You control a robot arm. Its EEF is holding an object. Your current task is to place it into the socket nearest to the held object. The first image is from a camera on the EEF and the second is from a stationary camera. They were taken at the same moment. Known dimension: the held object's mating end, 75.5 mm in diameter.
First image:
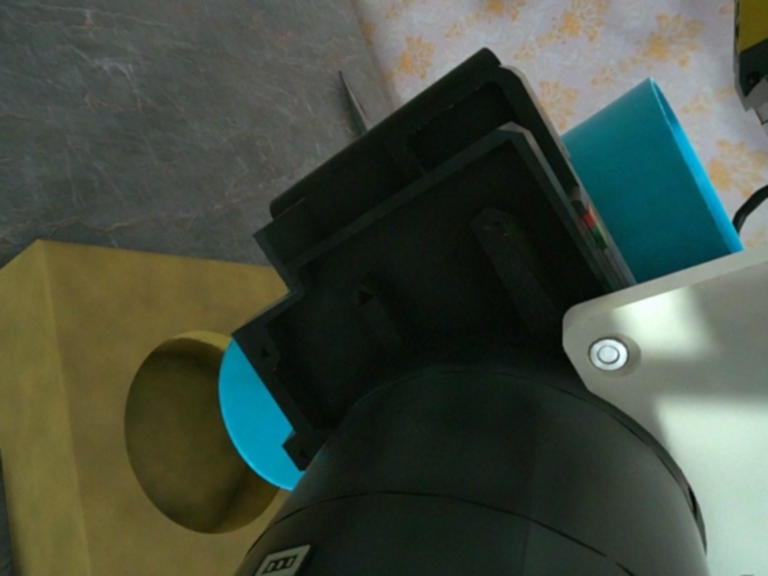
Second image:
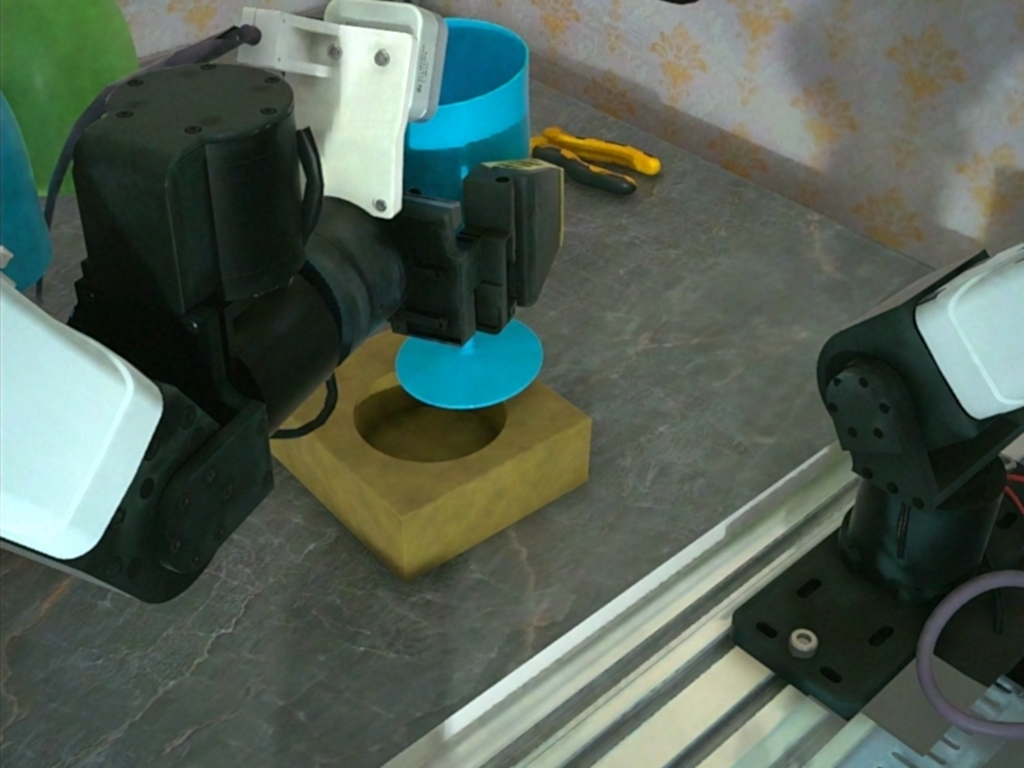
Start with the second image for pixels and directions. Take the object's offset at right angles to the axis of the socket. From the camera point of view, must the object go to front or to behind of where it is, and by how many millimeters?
To front, 19.1 mm

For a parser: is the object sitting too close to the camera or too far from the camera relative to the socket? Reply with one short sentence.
It is too far from the camera.

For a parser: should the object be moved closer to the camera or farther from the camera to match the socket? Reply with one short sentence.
It should be moved closer to the camera.

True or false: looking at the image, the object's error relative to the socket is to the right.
True

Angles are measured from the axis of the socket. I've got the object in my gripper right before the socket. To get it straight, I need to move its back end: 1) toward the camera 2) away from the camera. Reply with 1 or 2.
2

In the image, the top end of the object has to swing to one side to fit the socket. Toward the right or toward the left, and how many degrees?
Toward the right, 5°
